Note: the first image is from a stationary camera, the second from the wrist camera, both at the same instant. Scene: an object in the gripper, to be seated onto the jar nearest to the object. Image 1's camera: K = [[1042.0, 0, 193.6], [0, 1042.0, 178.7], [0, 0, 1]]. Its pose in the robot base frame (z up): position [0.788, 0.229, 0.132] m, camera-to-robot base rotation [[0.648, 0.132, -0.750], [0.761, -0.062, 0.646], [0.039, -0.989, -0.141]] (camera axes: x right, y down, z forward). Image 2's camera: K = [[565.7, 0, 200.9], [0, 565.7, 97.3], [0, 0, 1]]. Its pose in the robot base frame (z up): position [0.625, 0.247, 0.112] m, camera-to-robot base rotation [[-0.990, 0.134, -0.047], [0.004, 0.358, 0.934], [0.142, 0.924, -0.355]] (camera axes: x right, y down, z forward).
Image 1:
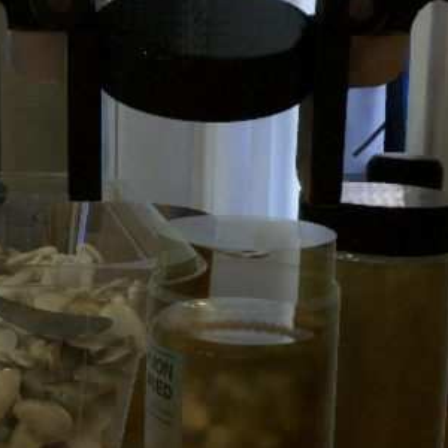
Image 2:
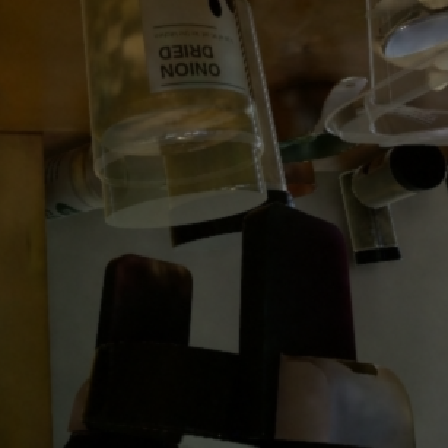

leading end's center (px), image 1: (203, 76)
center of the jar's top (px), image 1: (246, 229)
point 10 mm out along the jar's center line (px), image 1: (248, 184)
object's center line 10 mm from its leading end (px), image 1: (206, 30)
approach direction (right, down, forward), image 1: [-0.04, 0.99, 0.14]
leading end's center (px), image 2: (207, 369)
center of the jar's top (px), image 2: (187, 211)
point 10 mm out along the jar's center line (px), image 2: (192, 254)
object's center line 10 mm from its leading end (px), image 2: (200, 427)
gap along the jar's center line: 33.5 mm
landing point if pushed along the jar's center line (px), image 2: (184, 200)
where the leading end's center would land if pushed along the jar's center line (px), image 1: (197, 236)
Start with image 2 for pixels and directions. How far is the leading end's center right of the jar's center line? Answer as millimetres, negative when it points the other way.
-0.2
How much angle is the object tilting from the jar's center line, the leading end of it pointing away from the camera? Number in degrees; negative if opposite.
13
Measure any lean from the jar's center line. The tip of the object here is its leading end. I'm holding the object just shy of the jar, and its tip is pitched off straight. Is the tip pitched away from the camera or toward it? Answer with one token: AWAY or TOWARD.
AWAY
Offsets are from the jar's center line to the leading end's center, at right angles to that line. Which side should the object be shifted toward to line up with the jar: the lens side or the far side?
the far side
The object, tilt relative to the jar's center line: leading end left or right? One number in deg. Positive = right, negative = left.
16
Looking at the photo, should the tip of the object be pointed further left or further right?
It should be pointed further left.
